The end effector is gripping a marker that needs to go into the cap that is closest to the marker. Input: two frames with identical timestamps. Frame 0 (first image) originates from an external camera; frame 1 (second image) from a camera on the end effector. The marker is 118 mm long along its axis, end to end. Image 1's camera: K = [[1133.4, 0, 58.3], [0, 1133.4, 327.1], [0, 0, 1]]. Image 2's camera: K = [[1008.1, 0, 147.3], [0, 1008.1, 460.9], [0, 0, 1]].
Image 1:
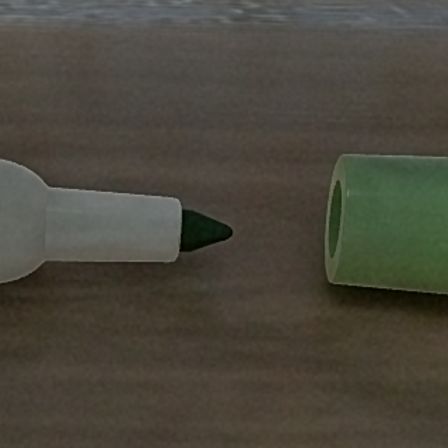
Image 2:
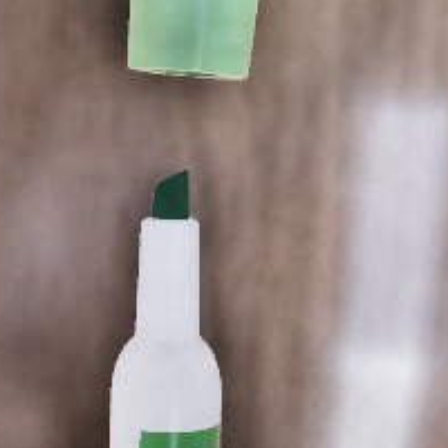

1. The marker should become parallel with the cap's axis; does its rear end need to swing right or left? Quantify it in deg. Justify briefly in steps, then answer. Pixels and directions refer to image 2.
Leading end at (177,169)
30 mm back along its center line: (172,384)
If it were straight, that would be at (157,382)
The difference has a component of 14.2 px right
At about 6.86 px/mm, that's 14.2 / 6.86 = 2.1 mm
Its rear end leans asin(2.1 / 30) = 4° that way, so its leading end points left
Answer: left, 4°
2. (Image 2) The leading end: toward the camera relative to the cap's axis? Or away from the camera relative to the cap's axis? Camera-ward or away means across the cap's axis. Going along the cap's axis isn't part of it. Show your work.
Image 2: leading end at (177,169), cap at (187,73)
Image 1: leading end at (231,232), cap at (334,219)
Let g be the gap along the axis, d the offset away from image 2's camera, and s the offset to the right in image 2
s ≈ -0.1 mm
In image 2 it looks 12.4 mm out along the axis: 1.0 g + 0.05 d = 12.4
In image 1 it looks 2.4 mm across the axis (down is positive): 0.91 d + 0.41 s = 2.4
Solving: g = 12.3 mm, d = 2.7 mm
Answer: away
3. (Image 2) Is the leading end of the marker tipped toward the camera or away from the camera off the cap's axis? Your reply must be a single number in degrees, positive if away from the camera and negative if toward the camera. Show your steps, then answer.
Leading end at (177,169)
30 mm back along its center line: (172,384)
If it were straight, that would be at (157,382)
The difference has a component of 0.8 px toward the camera
At about 1.64 px/mm, that's 0.8 / 1.64 = 0.5 mm
Its rear end leans asin(0.5 / 30) = 1° that way, so its leading end points away from the camera
Answer: +1
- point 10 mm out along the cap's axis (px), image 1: (252,214)
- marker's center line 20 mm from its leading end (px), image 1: (71,225)
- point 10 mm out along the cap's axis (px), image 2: (180,153)
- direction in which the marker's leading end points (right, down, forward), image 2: [0.02, -0.95, -0.30]
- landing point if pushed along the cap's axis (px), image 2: (186,74)
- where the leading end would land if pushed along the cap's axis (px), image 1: (331,238)
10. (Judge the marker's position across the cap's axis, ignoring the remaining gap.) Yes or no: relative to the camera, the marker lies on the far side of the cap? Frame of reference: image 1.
Yes
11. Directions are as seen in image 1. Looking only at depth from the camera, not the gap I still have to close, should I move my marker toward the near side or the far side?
Toward the near side.
